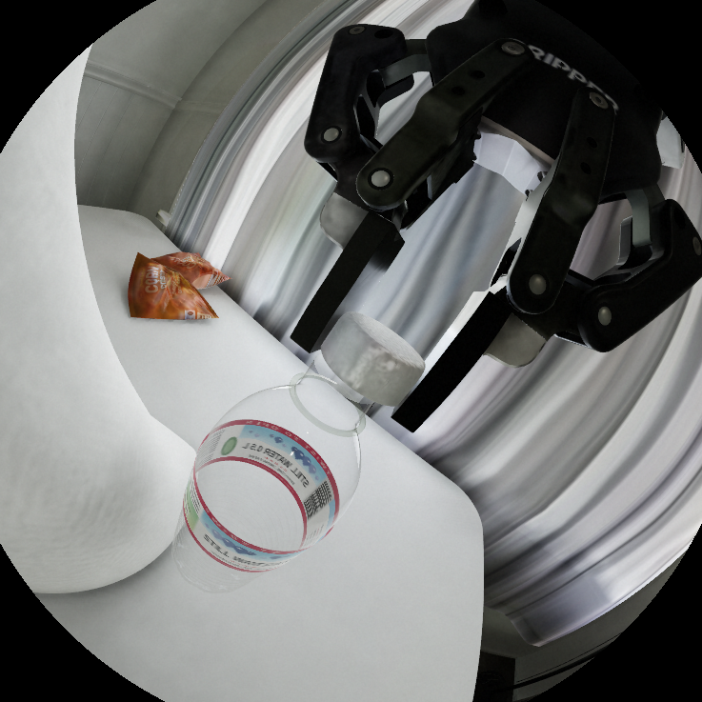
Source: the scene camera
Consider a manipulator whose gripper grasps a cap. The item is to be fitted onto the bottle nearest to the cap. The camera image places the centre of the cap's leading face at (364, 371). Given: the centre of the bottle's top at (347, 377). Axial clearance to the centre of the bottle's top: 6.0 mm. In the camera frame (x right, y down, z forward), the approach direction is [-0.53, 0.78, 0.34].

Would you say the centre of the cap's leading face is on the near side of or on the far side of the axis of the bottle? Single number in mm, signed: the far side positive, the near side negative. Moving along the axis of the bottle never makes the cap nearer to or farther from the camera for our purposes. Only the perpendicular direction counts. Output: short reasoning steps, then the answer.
Bottom at (364, 371), bottle at (347, 377)
Gap along the axis ≈ 6.0 mm
Pushed straight on, it lands at (352, 387)
Its miss has a component of 4.8 px to the near side
Scale that way ≈ 1.44 px/mm
Offset = 4.8 / 1.44 = 3.3 mm
Answer: -3.3
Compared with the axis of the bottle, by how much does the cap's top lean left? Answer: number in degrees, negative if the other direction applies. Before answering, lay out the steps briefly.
Bottom at (364, 371)
10 mm back along its center line: (384, 343)
If it were straight, that would be at (384, 343)
The difference has a component of 0.3 px left
At about 3.72 px/mm, that's 0.3 / 3.72 = 0.1 mm
Its top leans asin(0.1 / 10) = 1° that way, so its bottom points right
Answer: 1
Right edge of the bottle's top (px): (377, 399)
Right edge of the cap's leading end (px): (404, 400)
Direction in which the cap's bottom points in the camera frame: [-0.53, 0.79, 0.32]
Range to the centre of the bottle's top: 8.2 cm
